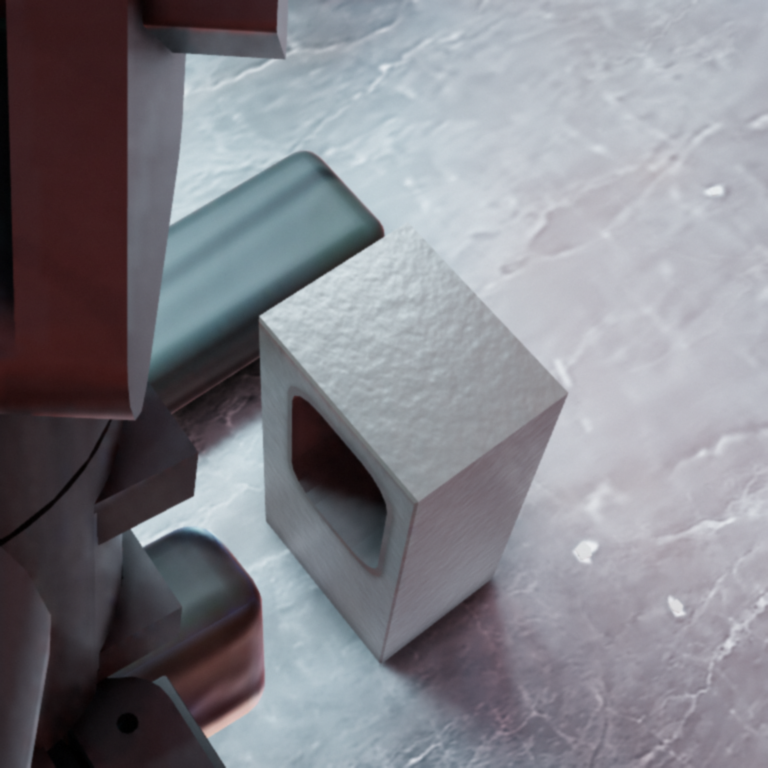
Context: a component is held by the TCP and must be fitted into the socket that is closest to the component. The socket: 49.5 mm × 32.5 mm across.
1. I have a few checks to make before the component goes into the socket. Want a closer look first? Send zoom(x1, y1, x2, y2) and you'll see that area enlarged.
zoom(120, 300, 570, 750)
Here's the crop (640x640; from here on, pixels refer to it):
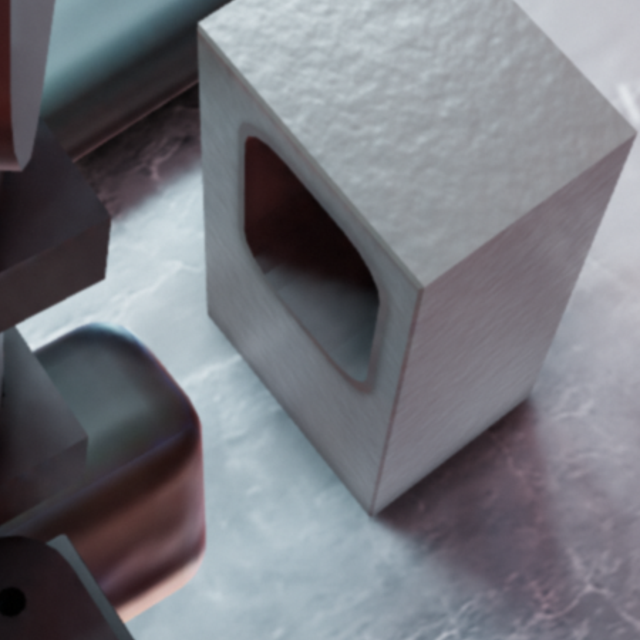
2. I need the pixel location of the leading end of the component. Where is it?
x=173, y=435
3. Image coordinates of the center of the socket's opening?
x=307, y=264
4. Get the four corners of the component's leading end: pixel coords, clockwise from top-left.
x=130, y=312, x=210, y=411, x=214, y=550, x=142, y=455
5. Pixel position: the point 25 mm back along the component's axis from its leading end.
x=26, y=520
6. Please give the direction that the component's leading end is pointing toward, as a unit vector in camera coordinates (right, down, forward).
[0.80, -0.42, 0.43]
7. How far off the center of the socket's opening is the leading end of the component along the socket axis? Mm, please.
32.2 mm
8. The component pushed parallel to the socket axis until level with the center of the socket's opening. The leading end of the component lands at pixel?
x=343, y=313
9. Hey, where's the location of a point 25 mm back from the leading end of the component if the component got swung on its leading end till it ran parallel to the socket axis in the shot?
x=32, y=536
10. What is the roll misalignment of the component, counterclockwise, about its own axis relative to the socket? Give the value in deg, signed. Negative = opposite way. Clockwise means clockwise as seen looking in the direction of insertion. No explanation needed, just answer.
13
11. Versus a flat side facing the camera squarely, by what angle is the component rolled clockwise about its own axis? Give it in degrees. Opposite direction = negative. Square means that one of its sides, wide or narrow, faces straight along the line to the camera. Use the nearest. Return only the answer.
-30
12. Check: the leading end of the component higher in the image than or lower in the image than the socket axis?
Lower
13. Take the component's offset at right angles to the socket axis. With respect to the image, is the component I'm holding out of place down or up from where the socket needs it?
down
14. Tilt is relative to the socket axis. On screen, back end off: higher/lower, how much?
Higher, 6°
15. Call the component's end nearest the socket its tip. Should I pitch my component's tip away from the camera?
No.
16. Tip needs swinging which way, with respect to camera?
Toward the camera.
